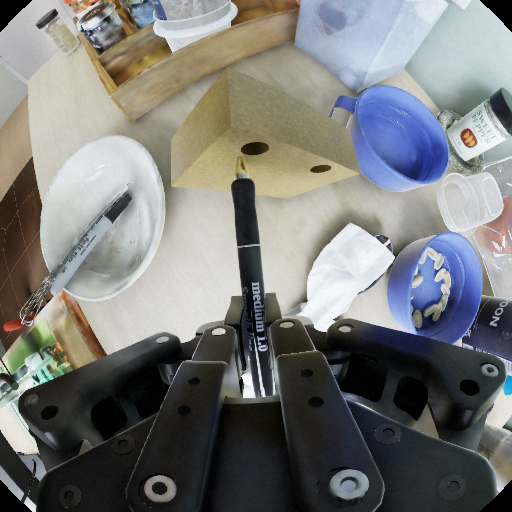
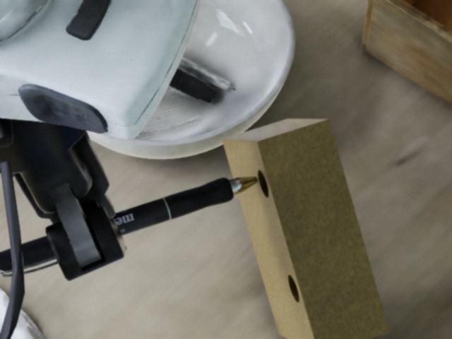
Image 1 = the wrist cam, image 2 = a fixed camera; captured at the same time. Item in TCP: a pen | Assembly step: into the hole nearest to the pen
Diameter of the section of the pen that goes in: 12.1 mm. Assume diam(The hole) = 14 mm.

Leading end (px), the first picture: x=240, y=156
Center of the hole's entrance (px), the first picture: x=254, y=148
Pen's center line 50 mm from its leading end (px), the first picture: x=249, y=253
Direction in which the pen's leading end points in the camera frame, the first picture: [-0.10, -1.00, 0.01]
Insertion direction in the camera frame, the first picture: [-0.10, -0.99, 0.03]
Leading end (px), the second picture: x=256, y=179
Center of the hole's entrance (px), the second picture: x=263, y=183
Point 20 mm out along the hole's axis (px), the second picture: x=224, y=196
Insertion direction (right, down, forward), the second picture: [0.93, -0.29, 0.20]
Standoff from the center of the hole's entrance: 0.2 mm
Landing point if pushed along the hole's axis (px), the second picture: x=257, y=179
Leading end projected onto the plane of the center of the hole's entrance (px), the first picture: x=240, y=156
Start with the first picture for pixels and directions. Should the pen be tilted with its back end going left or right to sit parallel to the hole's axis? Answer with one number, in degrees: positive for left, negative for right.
0
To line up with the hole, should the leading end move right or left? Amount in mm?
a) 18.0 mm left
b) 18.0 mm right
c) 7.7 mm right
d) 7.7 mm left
c
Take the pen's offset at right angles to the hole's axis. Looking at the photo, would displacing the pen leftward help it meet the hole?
No
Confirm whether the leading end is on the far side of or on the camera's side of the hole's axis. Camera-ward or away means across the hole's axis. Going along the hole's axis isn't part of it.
Far side
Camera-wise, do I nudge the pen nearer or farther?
nearer
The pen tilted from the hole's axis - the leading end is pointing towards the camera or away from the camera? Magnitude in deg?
Towards, 1°
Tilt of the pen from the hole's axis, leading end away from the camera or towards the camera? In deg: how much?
Towards, 1°
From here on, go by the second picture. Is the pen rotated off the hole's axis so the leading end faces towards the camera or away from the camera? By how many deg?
Towards, 1°
